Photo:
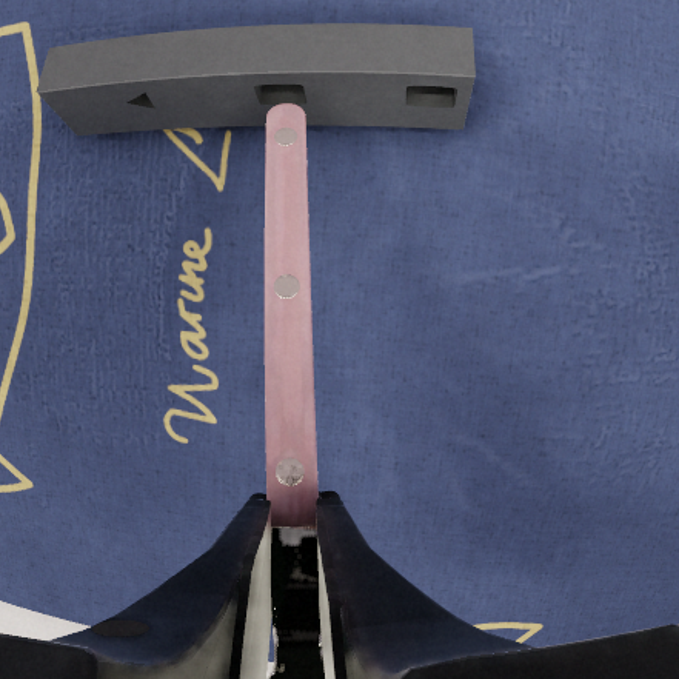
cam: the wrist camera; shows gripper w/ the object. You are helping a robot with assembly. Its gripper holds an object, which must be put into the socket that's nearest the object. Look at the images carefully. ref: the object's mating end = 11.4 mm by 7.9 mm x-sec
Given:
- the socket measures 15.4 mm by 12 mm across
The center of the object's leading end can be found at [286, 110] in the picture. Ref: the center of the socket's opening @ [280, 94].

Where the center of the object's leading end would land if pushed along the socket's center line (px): [289, 84]
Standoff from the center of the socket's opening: 0.0094 m
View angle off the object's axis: 50°
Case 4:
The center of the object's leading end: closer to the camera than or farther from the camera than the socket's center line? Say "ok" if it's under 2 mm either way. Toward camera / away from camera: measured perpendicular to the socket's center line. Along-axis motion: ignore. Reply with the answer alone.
Closer
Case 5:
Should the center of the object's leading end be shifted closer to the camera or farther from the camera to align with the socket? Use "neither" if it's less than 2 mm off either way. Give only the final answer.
Farther
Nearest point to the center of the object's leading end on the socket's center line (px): [277, 120]
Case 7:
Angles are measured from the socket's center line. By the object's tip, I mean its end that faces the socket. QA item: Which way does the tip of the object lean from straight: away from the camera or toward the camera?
The tip leans 9° away from the camera.
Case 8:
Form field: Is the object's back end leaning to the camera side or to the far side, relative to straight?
The back end leans 9° to the camera side.
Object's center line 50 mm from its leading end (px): [286, 260]
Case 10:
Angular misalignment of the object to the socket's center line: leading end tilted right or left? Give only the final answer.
Left
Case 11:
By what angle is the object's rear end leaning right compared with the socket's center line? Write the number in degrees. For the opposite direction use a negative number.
4
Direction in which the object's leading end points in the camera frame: [-0.04, -0.95, 0.31]
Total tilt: 10°
